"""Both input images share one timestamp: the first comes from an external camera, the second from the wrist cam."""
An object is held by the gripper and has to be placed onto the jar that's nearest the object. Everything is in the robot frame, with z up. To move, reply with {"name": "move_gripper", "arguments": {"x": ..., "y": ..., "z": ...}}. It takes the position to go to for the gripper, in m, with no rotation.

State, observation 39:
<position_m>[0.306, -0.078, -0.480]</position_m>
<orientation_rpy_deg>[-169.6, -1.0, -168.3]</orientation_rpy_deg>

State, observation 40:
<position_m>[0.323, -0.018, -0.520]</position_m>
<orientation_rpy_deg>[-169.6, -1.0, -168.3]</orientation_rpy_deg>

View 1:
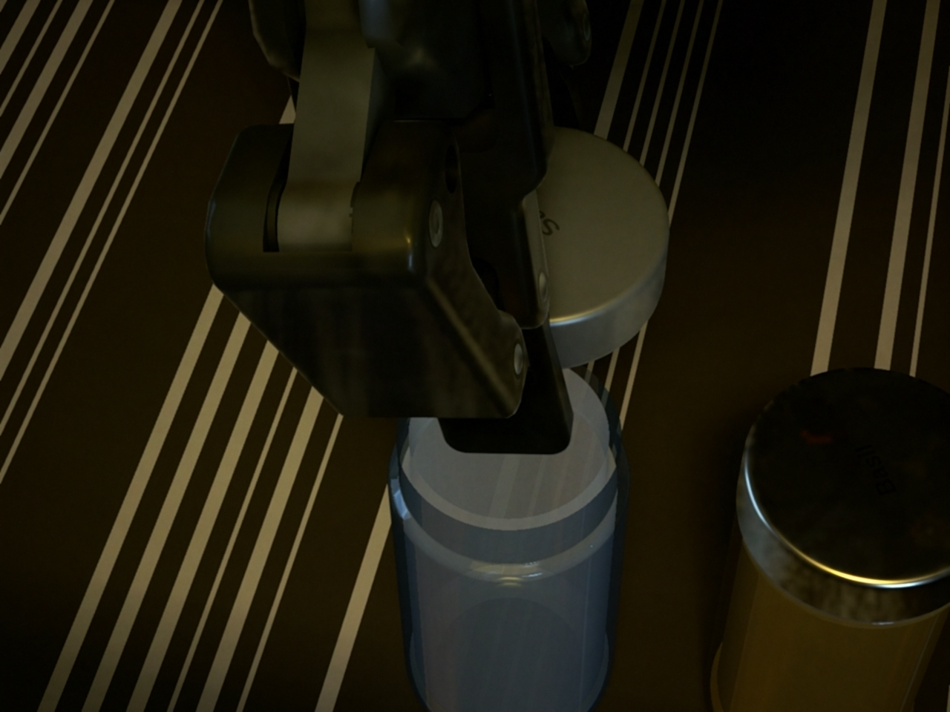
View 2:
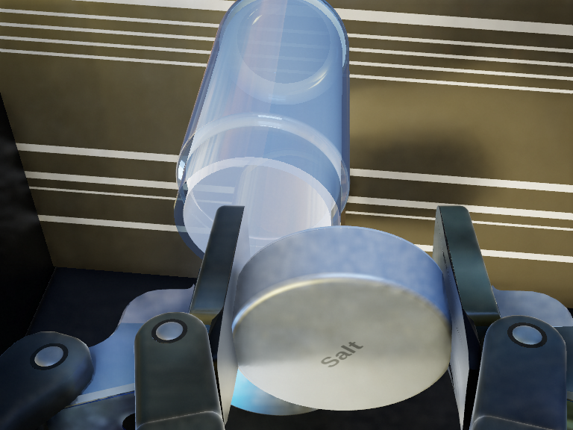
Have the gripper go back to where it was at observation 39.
{"name": "move_gripper", "arguments": {"x": 0.306, "y": -0.078, "z": -0.480}}
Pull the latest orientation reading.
[-169.6, -1.0, -168.3]
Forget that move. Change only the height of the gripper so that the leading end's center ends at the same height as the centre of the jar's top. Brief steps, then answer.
Now at [0.323, -0.018, -0.520]
Move by [0.000, 0.000, -0.033]
x: 0.323 + 0.000 = 0.323
y: -0.018 + 0.000 = -0.018
z: -0.520 - 0.033 = -0.553
=> {"name": "move_gripper", "arguments": {"x": 0.323, "y": -0.018, "z": -0.553}}
